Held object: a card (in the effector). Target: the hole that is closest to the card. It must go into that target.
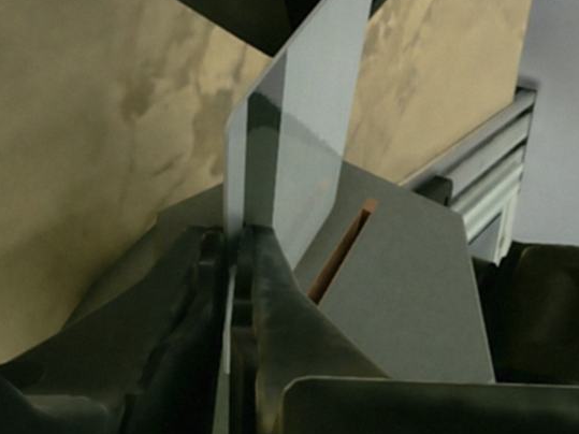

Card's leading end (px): (282, 284)
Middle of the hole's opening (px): (317, 291)
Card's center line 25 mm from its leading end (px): (289, 226)
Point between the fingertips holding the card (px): (232, 211)
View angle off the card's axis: 30°
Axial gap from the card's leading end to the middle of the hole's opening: 5.0 mm
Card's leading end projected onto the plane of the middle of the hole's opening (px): (281, 294)
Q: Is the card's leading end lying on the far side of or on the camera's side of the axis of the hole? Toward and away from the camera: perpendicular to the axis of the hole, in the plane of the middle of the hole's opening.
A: Camera's side
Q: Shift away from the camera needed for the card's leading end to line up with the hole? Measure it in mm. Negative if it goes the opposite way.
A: 2.7
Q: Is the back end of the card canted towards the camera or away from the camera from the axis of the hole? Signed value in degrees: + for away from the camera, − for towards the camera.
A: 1
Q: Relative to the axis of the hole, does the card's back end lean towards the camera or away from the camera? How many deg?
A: 1° away
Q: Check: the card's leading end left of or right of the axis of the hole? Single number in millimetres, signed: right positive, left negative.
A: -8.6
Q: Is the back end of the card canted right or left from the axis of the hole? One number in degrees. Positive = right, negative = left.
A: -1
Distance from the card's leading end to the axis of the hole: 9.0 mm
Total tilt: 1°
